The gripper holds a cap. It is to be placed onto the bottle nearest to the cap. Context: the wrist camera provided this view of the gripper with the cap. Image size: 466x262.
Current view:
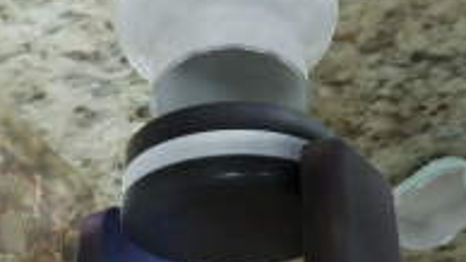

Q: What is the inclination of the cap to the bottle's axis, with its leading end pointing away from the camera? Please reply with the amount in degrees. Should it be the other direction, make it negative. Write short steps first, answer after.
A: Leading end at (231, 155)
10 mm back along its center line: (233, 207)
If it were straight, that would be at (234, 202)
The difference has a component of 5.6 px away from the camera
At about 3.27 px/mm, that's 5.6 / 3.27 = 1.7 mm
Its tail end leans asin(1.7 / 10) = 10° that way, so its leading end points towards the camera
=> -10
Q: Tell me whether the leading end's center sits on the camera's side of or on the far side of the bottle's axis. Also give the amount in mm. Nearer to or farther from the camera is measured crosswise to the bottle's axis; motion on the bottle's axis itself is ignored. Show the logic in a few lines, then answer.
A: Leading end at (231, 155), bottle at (230, 101)
Gap along the axis ≈ 9.5 mm
Pushed straight on, it lands at (229, 115)
Its miss has a component of 13.6 px away from the camera
Scale that way ≈ 3.35 px/mm
Offset = 13.6 / 3.35 = 4.1 mm
=> far side, 4.1 mm
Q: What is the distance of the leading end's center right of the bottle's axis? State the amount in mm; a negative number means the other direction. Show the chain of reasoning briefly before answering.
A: Leading end at (231, 155), bottle at (230, 101)
Gap along the axis ≈ 9.5 mm
Pushed straight on, it lands at (229, 115)
Its miss has a component of 1.8 px left
Scale that way ≈ 5.06 px/mm
Offset = 1.8 / 5.06 = 0.4 mm
=> -0.4
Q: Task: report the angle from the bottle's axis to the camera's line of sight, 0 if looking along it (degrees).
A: 49 degrees
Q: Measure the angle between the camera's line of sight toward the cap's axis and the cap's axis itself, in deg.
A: 63 degrees
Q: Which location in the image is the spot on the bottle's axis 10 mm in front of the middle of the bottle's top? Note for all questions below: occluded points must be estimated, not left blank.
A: (232, 144)
